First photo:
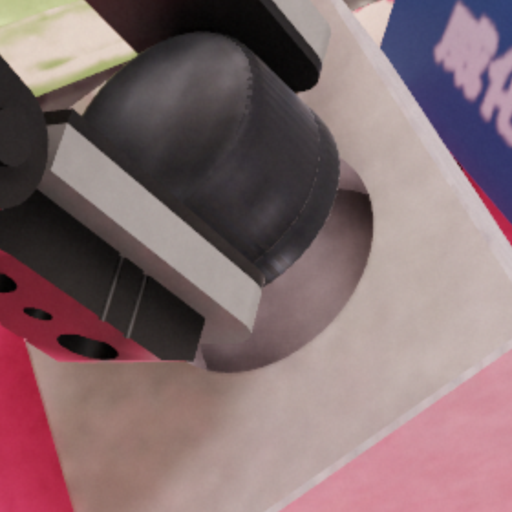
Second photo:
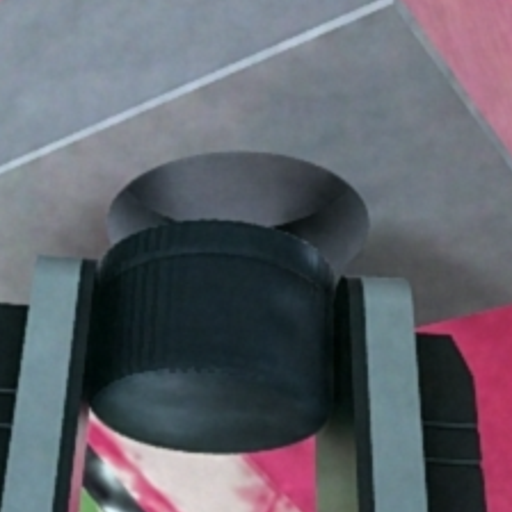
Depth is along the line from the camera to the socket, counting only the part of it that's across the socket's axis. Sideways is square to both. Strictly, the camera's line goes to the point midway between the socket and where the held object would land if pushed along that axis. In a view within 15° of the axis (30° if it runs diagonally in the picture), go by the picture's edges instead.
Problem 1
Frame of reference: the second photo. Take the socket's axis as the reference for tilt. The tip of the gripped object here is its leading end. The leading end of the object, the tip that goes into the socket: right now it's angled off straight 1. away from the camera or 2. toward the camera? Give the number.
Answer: 2
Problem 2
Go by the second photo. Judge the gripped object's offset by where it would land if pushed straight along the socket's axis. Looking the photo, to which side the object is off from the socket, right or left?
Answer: Left
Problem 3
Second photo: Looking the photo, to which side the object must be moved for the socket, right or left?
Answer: Right
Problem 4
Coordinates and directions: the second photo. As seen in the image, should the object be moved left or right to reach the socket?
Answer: Right
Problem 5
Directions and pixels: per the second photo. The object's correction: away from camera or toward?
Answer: Away from the camera.
